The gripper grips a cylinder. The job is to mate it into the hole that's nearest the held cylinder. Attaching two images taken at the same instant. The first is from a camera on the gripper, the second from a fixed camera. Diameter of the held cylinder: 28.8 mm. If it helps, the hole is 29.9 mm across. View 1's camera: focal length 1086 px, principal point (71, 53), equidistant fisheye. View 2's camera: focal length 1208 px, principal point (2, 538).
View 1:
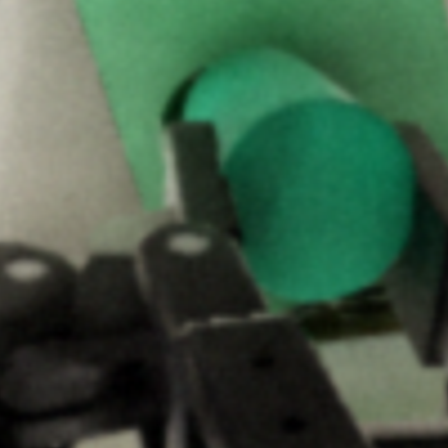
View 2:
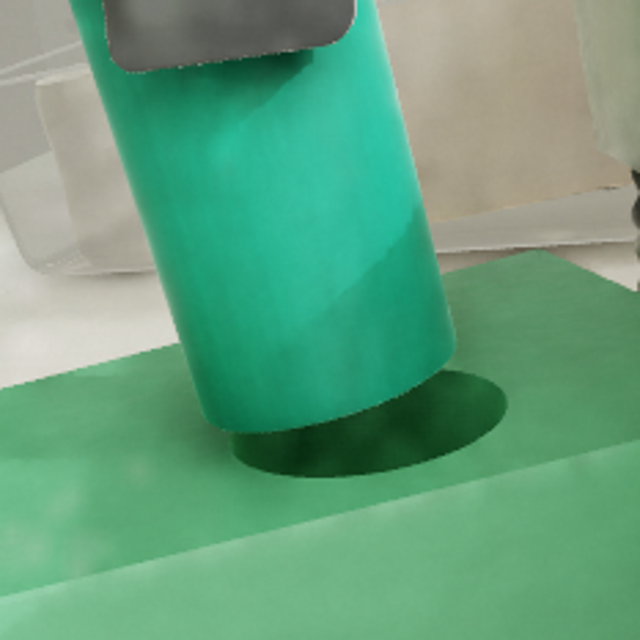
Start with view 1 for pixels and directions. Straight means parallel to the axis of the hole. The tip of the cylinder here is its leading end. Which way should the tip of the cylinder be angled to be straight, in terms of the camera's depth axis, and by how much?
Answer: Toward the camera, 6°
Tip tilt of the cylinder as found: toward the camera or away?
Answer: As found, the tip is tilted 6° away from the camera.
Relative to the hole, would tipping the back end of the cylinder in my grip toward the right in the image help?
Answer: No
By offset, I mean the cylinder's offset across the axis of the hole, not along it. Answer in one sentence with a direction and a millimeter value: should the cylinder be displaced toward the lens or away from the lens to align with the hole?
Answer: It should be displaced 2.2 mm away from the lens.
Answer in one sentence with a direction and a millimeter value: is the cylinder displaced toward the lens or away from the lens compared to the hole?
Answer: It is displaced 2.2 mm toward the lens.
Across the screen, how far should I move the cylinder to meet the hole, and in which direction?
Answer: 4.6 mm to the left
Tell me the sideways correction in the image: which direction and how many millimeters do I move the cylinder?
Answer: Left, 4.6 mm
